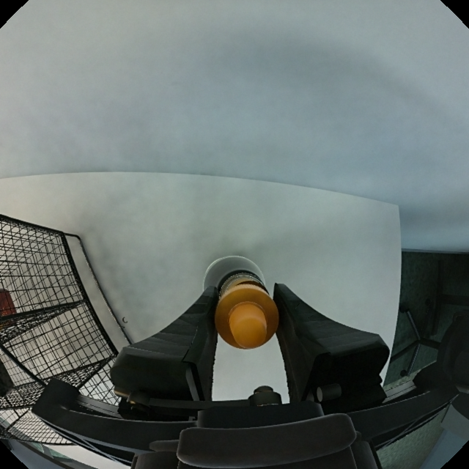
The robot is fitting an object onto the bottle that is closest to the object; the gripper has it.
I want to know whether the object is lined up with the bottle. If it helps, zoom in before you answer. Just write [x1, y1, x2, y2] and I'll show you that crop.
[200, 260, 330, 390]
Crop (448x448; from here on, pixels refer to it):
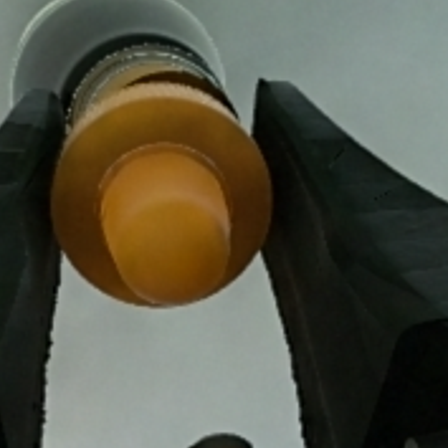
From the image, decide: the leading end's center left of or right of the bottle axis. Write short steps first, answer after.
Leading end at (157, 181), bottle at (168, 146)
Gap along the axis ≈ 6.0 mm
Pushed straight on, it lands at (151, 172)
Its miss has a component of 17.4 px left
Scale that way ≈ 5.96 px/mm
Offset = 17.4 / 5.96 = 2.9 mm
Answer: Left
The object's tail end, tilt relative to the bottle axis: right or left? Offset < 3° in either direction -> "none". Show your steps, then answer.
Leading end at (157, 181)
30 mm back along its center line: (168, 227)
If it were straight, that would be at (200, 240)
The difference has a component of 31.6 px left
At about 8.27 px/mm, that's 31.6 / 8.27 = 3.8 mm
Its tail end leans asin(3.8 / 30) = 7° that way, so its leading end points right
Answer: Left
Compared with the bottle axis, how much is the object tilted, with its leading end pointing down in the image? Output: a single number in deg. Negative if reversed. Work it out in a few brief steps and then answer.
Leading end at (157, 181)
30 mm back along its center line: (168, 227)
If it were straight, that would be at (200, 240)
The difference has a component of 14.2 px up in the image
At about 7.76 px/mm, that's 14.2 / 7.76 = 1.8 mm
Its tail end leans asin(1.8 / 30) = 3° that way, so its leading end points down in the image
Answer: 3
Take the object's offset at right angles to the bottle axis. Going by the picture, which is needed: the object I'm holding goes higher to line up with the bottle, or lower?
higher
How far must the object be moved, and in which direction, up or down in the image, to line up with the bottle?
4.5 mm up
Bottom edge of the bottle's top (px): (167, 219)
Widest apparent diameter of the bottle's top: 153 px
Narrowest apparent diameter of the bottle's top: 143 px
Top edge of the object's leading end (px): (157, 82)
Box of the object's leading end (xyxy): [57, 83, 256, 274]
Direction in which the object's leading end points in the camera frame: [0.01, 0.17, 0.98]
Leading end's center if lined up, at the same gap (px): (175, 153)
